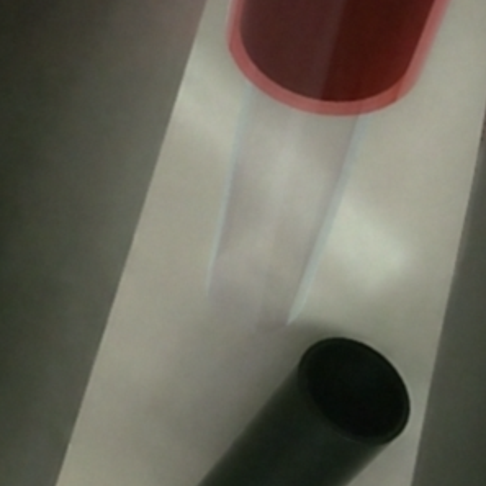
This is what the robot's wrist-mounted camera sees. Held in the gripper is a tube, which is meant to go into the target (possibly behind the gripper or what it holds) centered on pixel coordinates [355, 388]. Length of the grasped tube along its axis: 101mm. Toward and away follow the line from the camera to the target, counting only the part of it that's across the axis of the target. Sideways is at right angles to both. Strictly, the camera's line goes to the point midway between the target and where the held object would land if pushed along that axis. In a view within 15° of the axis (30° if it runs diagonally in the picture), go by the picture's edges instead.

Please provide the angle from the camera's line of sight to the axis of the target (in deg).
42°

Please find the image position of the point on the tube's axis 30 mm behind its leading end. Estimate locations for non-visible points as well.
(312, 88)

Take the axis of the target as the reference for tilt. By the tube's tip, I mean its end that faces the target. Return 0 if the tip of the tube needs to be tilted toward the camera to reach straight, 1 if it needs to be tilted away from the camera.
0

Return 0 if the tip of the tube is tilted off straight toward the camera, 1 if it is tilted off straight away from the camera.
1

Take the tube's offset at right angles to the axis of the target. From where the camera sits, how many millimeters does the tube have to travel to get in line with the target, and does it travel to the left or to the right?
14.4 mm, to the right

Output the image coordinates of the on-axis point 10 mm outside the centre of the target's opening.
(400, 339)

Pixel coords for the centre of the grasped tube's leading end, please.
(255, 288)

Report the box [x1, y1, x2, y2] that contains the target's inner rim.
[306, 342, 404, 437]

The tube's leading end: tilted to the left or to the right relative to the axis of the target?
Right

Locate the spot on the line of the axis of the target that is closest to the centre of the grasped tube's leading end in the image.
(395, 345)

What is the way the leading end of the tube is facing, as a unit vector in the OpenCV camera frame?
[-0.07, 0.53, 0.84]

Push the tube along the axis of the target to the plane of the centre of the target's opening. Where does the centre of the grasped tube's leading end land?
(222, 335)
